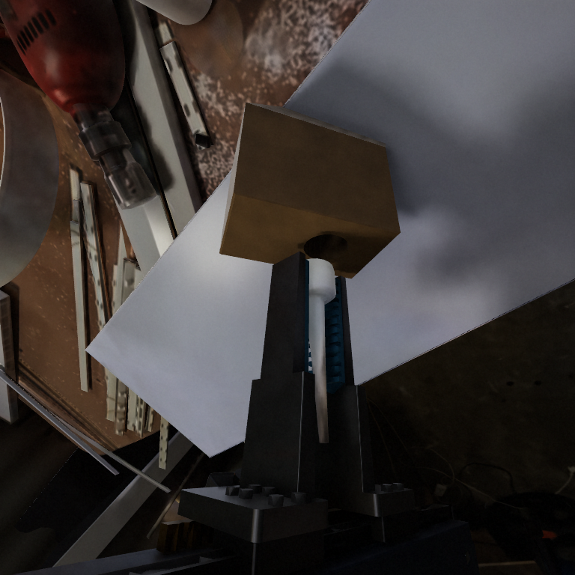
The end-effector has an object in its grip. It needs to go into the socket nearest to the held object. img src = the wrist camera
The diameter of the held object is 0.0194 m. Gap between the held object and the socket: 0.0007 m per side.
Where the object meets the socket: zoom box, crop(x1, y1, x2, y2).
crop(170, 220, 400, 450)
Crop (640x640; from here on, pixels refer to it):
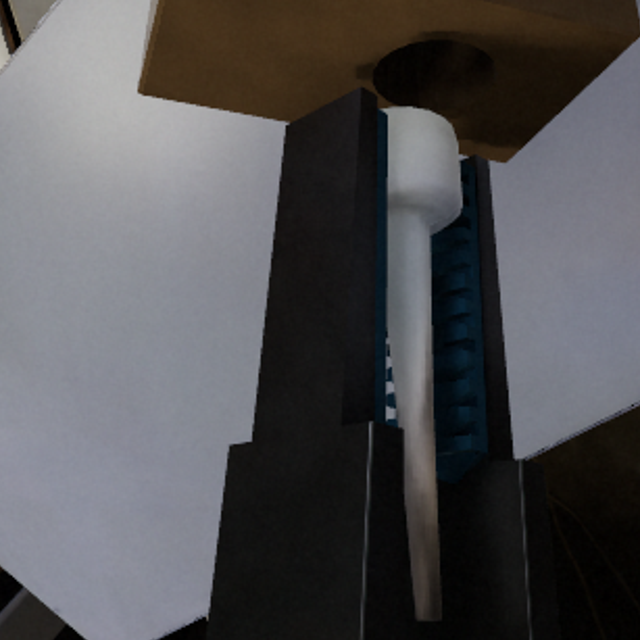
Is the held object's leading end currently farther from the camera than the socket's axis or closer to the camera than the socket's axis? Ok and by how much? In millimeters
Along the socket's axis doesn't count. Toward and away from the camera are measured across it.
0 mm
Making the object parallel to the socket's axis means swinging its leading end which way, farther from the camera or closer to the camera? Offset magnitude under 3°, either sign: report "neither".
neither
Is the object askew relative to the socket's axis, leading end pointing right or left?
left
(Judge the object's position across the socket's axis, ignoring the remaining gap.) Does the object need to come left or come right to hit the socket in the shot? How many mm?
Right, 6 mm
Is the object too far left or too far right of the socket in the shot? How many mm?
Left, 6 mm
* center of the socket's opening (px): [434, 77]
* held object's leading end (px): [396, 140]
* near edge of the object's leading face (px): [394, 106]
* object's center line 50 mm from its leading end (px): [417, 450]
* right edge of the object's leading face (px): [456, 136]
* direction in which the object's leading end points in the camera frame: [-0.02, -0.87, 0.50]
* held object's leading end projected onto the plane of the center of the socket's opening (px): [395, 80]
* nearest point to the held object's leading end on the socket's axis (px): [436, 138]
